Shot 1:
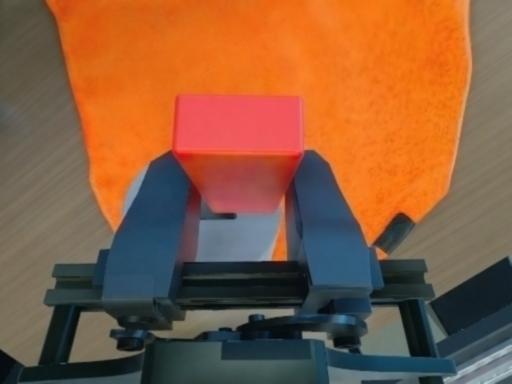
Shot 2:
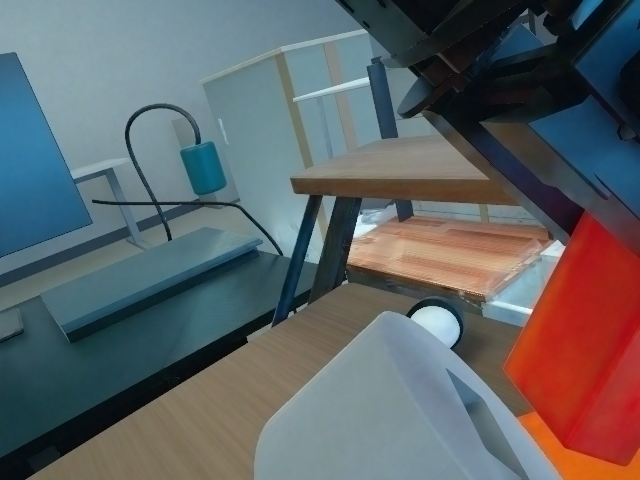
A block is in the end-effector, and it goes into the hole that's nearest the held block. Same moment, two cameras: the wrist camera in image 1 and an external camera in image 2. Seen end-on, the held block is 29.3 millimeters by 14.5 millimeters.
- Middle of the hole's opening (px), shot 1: (203, 204)
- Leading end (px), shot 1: (244, 198)
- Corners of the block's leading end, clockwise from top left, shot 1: (213, 182), (275, 183), (275, 214), (212, 213)
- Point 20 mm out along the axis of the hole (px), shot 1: (201, 181)
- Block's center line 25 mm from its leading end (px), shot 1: (243, 186)
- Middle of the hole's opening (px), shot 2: (484, 420)
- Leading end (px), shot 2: (555, 413)
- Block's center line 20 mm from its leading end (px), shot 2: (599, 336)
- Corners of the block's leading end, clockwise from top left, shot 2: (499, 369), (550, 385), (628, 471), (563, 451)
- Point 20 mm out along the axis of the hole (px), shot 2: (540, 375)
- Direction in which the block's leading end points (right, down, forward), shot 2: [-0.34, 0.91, 0.23]
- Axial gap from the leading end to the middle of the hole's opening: 18.4 mm
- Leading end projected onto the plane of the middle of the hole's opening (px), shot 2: (493, 462)
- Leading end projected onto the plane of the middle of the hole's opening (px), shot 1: (242, 218)

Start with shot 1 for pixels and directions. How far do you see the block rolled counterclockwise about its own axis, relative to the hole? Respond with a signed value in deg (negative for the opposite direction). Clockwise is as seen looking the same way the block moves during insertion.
-3.0

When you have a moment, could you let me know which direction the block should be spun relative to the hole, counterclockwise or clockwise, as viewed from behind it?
Counterclockwise

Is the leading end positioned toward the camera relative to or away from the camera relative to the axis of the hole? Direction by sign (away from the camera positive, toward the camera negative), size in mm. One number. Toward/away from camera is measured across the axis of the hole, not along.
-8.8

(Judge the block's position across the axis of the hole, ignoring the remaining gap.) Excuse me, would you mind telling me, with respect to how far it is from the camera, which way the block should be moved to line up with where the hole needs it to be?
Farther from the camera

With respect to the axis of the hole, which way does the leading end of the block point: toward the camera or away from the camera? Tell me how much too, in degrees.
22.1° away

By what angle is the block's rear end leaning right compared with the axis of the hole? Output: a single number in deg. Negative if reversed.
-4.2

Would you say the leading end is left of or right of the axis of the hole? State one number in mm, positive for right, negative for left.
19.9

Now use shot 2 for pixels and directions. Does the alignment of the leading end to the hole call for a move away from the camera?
Yes

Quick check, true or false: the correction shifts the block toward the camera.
False
